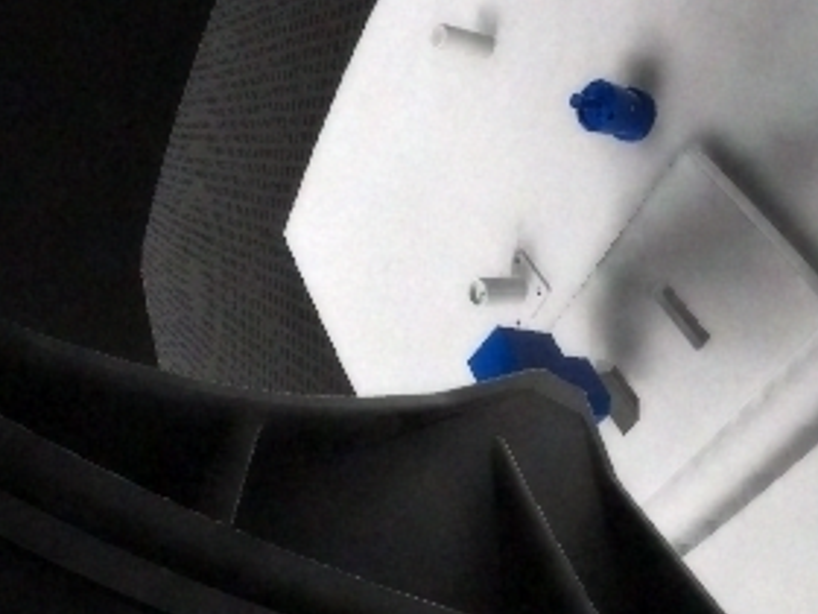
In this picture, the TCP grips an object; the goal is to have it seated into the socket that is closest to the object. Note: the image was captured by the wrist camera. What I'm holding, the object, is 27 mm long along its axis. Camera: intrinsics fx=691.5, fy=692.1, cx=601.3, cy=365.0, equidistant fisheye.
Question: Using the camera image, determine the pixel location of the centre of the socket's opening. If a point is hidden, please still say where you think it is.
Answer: (613, 392)
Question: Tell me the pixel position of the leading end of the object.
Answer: (587, 388)
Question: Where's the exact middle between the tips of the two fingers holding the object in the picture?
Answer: (535, 404)
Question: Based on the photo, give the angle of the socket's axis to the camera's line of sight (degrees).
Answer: 41°
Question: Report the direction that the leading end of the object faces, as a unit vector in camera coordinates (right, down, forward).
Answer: [0.62, 0.06, 0.78]
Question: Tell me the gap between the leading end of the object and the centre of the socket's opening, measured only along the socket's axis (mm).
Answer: 9.1 mm
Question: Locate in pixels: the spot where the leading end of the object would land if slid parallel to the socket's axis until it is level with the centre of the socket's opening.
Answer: (613, 383)
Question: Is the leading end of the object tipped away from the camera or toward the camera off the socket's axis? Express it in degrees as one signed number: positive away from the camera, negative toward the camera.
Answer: +5
